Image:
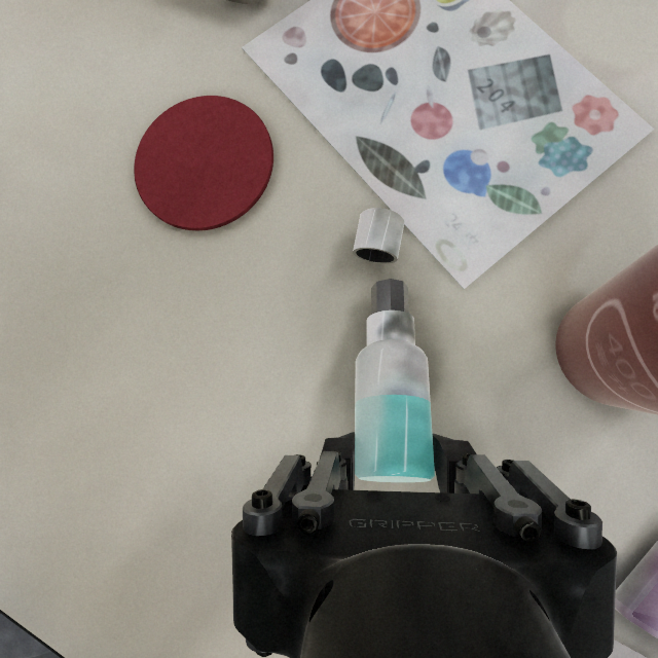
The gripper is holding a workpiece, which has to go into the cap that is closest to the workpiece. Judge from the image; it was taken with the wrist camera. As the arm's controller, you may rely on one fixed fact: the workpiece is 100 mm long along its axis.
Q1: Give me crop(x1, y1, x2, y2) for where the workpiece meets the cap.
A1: crop(300, 210, 490, 400)
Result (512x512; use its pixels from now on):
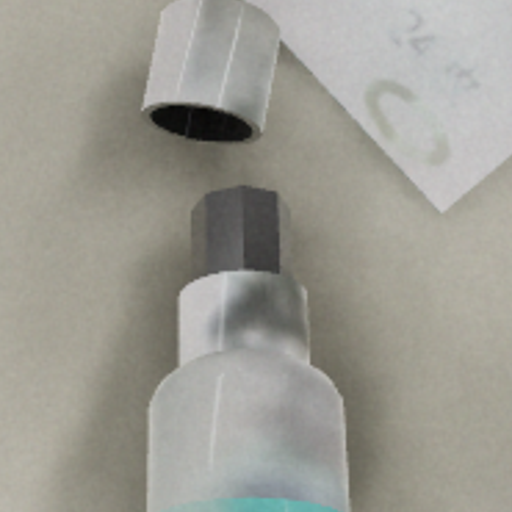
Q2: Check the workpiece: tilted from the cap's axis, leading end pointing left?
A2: yes
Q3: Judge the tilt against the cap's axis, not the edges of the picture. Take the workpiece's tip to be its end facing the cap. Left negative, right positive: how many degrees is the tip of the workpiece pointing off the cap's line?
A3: -10.1°
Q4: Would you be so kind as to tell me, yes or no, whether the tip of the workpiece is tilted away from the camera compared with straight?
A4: Yes
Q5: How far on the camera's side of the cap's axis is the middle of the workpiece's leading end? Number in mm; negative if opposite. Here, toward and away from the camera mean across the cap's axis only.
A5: -2.6
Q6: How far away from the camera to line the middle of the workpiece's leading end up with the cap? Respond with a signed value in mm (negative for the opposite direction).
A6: -2.6
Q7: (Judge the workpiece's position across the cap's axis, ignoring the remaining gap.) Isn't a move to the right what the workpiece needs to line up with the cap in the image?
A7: No
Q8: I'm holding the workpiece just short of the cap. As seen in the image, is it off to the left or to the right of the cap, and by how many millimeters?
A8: To the right, 11.0 mm
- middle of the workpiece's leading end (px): [240, 209]
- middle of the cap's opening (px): [201, 124]
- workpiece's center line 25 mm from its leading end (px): [243, 322]
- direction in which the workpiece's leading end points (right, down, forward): [0.03, -0.92, 0.40]
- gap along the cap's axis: 15.5 mm
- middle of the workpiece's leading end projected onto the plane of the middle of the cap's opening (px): [253, 137]
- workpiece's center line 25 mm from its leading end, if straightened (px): [218, 329]
